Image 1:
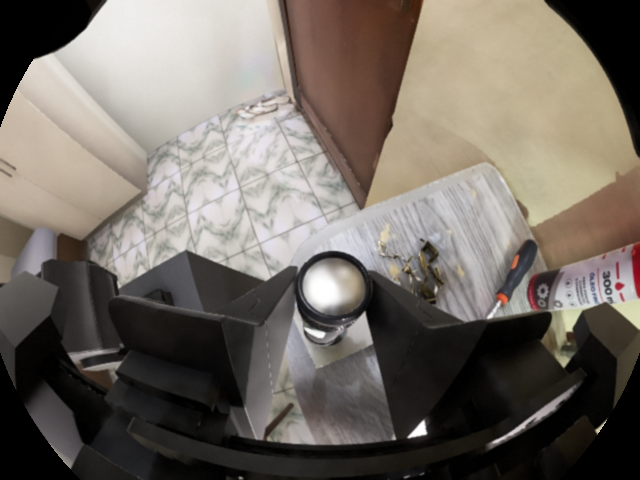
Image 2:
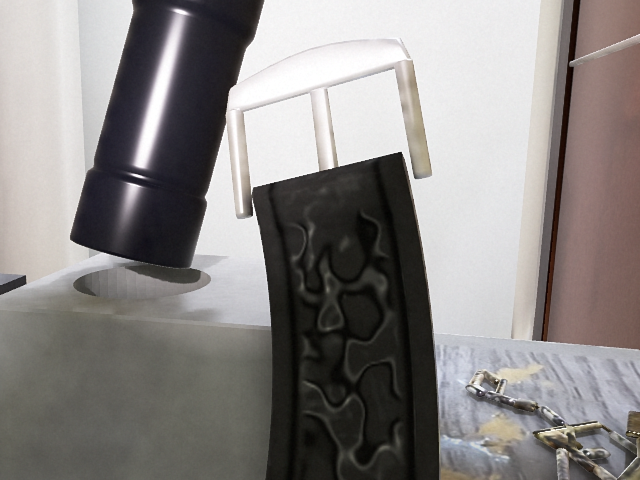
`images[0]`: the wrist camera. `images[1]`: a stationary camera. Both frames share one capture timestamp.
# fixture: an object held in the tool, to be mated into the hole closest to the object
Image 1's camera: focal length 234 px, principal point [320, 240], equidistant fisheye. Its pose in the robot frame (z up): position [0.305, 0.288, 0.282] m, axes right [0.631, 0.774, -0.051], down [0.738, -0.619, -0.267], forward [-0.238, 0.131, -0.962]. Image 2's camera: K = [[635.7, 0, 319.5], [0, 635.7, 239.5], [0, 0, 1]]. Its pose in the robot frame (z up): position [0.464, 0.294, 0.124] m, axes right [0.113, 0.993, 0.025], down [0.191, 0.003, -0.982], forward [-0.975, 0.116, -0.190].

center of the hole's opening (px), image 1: [329, 332]
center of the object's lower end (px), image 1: [320, 330]
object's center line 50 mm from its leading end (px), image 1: [325, 315]
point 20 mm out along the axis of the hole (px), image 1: [328, 335]
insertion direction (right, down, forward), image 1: [0.05, 0.27, 0.96]
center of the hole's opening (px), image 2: [144, 280]
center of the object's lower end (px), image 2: [131, 254]
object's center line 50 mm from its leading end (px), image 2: [187, 44]
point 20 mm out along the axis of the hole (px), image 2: [141, 191]
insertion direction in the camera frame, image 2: [-0.03, 0.98, 0.19]
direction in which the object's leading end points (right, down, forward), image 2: [-0.26, 0.97, 0.00]
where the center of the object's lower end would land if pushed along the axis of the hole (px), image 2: [131, 274]
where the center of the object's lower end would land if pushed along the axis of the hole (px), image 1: [321, 329]

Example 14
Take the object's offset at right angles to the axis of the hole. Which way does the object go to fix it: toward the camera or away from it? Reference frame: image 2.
Toward the camera, 6 mm.

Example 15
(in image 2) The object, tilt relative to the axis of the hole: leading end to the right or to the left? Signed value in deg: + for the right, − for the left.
-16

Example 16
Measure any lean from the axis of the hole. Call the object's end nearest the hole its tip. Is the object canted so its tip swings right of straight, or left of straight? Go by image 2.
Left

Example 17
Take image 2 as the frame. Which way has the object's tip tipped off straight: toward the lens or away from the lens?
Toward the lens, by 7°.

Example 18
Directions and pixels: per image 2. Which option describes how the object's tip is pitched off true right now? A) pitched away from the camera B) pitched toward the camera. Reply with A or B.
B
